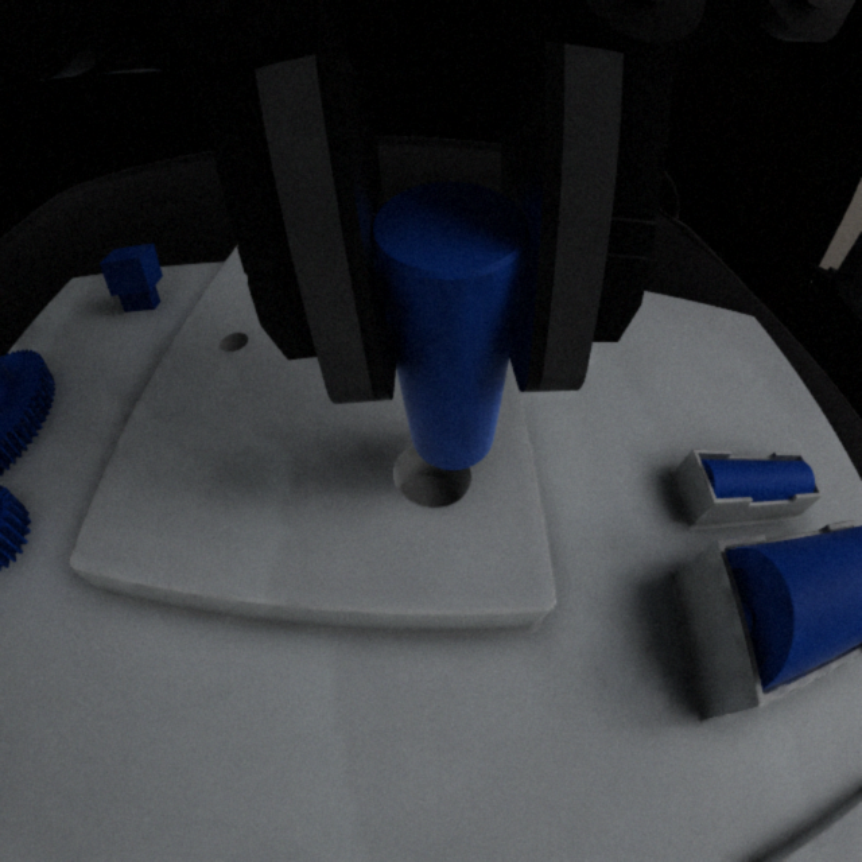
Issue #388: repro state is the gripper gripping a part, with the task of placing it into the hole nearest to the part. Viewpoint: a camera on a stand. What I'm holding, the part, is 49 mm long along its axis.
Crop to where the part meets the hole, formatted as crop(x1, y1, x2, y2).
crop(220, 50, 750, 580)
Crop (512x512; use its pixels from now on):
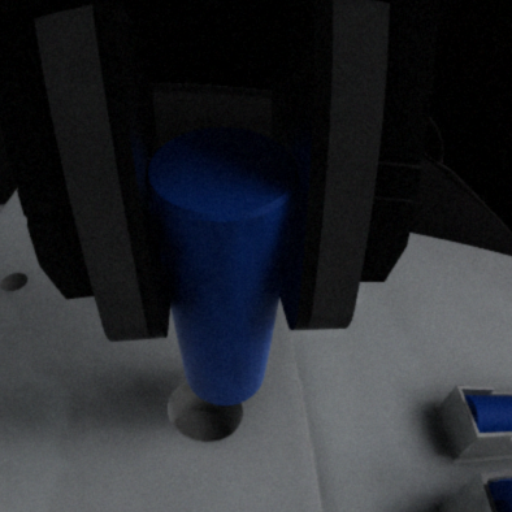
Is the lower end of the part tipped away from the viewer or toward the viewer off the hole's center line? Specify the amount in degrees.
16 degrees away
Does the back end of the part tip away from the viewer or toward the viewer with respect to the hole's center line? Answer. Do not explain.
Toward
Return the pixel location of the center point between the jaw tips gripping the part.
(222, 248)
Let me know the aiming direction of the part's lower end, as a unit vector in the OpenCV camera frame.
[0.05, 0.43, 0.90]
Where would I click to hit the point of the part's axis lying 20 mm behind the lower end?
(224, 315)
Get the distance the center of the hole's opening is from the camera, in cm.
9.5 cm
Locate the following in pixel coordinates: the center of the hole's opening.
(205, 408)
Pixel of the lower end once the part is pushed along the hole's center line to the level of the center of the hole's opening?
(217, 408)
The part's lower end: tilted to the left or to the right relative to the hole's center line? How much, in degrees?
5 degrees right
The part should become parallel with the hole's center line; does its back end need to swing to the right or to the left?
Right
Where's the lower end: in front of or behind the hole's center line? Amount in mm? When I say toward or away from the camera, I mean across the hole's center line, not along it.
1 mm behind
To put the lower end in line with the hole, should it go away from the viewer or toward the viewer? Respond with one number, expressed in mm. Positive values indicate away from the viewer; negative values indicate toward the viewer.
-1
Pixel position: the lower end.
(224, 368)
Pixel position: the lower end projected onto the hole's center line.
(211, 368)
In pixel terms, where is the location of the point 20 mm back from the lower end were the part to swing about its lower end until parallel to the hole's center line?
(239, 291)
